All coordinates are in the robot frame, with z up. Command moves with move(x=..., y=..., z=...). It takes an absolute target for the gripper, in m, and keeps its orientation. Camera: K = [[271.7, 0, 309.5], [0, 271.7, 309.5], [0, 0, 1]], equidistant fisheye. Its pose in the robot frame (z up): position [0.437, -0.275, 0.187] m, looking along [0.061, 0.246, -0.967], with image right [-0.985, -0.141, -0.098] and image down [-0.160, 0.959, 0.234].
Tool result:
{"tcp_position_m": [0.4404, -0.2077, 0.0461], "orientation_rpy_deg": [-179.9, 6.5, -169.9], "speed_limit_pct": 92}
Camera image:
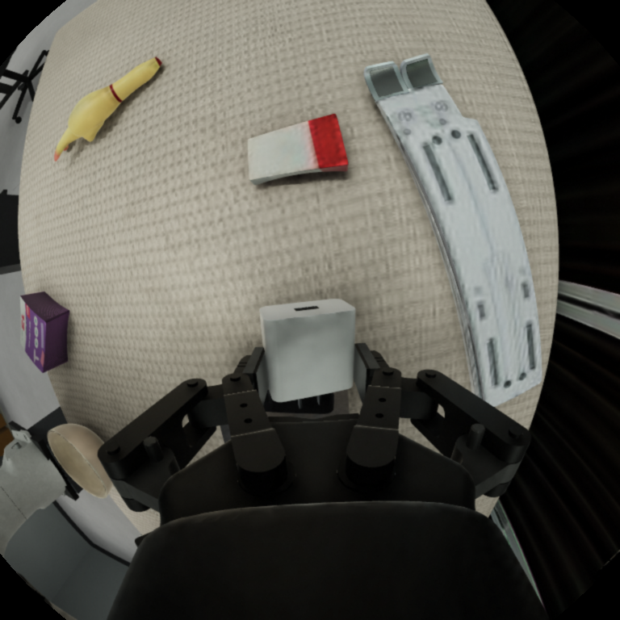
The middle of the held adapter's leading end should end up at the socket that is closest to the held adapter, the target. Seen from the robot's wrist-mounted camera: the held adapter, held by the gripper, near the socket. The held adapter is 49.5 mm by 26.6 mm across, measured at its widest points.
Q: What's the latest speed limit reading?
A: 92%
